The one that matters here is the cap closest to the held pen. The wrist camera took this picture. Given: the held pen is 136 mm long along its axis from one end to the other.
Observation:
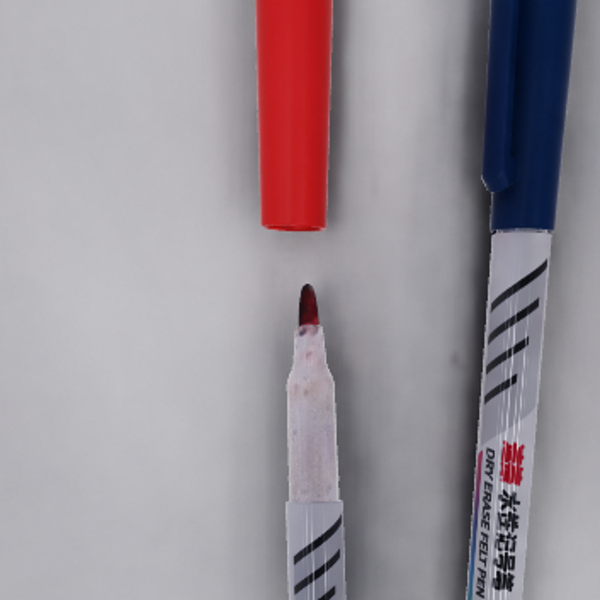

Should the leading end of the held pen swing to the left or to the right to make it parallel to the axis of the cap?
right
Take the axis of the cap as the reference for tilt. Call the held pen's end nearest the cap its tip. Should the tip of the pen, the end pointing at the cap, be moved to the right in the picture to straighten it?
Yes
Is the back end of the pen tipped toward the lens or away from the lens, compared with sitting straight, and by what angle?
Toward the lens, 10.0°
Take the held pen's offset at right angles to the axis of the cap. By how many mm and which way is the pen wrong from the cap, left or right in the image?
2 mm right
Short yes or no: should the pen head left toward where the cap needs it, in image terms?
Yes
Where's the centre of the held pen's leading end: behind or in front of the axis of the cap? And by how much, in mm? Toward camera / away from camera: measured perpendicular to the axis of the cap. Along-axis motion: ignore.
Unclear from this view: probably between 9 mm in front and 3 mm behind. A closer look or another angle would help.
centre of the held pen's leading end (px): (307, 284)
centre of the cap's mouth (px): (293, 228)
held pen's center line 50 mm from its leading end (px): (316, 578)
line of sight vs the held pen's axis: 78.3°
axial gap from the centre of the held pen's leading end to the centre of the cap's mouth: 9 mm
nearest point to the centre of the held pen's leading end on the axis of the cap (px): (293, 284)
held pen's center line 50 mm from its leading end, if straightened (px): (305, 567)
